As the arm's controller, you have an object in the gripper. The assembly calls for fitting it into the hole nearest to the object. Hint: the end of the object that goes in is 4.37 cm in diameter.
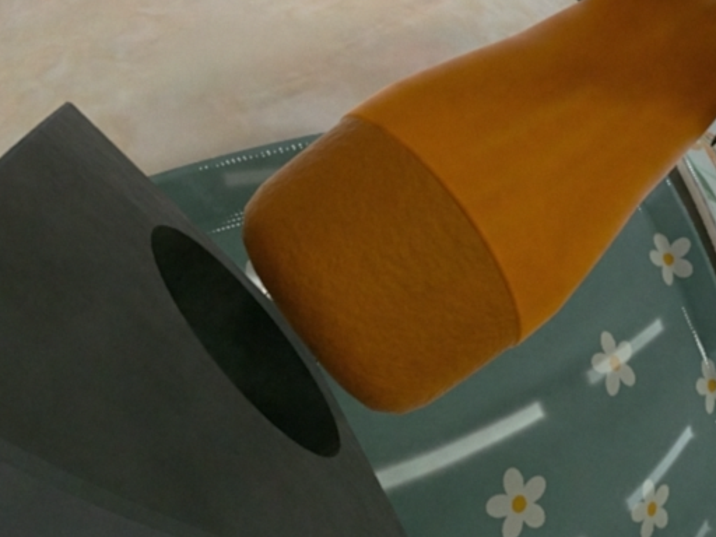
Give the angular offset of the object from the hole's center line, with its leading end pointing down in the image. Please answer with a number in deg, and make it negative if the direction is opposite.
-1
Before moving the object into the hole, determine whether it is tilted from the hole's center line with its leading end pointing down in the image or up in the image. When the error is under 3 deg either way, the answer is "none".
none
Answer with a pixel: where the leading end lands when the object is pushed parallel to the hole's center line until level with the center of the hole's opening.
[268, 352]
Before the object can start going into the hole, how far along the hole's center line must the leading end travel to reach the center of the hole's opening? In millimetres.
6 mm
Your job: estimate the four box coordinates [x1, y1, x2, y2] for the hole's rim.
[151, 225, 340, 457]
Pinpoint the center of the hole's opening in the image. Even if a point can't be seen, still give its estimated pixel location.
[253, 335]
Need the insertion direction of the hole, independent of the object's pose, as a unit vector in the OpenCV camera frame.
[-0.77, 0.60, 0.19]
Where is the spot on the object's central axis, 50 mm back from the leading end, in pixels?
[526, 157]
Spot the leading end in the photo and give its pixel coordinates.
[296, 330]
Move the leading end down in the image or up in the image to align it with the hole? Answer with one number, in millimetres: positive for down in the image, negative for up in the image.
-4
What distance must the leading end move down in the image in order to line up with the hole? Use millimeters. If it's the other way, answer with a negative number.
-4
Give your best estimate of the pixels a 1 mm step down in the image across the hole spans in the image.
6.1
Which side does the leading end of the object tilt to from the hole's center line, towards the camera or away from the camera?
Towards
